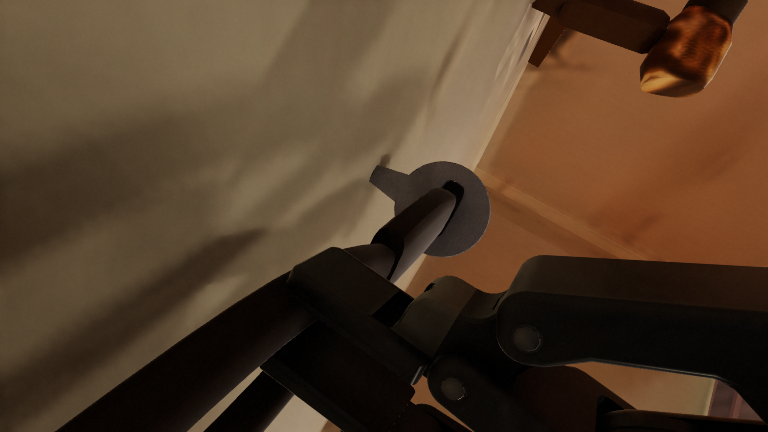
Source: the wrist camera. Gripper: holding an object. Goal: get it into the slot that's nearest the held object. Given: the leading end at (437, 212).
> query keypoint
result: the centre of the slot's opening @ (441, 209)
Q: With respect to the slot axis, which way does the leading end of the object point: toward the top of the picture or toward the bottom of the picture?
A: Up

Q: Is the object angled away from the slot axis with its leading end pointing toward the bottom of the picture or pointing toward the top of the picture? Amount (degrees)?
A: Up, 15°

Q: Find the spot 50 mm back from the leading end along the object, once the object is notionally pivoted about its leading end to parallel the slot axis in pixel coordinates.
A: (428, 214)

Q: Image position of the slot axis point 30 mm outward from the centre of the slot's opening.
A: (436, 210)

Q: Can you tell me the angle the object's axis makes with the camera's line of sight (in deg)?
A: 25°

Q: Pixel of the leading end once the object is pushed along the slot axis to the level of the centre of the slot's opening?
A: (439, 211)

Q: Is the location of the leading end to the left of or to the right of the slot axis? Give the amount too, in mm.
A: Left, 1 mm

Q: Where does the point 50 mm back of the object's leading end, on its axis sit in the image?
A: (404, 243)

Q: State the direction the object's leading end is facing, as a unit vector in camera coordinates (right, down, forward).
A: [0.40, -0.30, 0.87]

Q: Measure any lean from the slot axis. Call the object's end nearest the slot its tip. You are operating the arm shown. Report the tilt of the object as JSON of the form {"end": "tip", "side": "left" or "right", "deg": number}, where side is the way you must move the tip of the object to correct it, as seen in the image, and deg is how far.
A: {"end": "tip", "side": "left", "deg": 13}

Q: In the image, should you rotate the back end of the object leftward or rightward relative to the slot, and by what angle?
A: Rightward, 13°

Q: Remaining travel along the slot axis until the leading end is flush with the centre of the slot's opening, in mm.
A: Unclear from nearly end-on: roughly 0 to 14 mm. A look from the side would help.
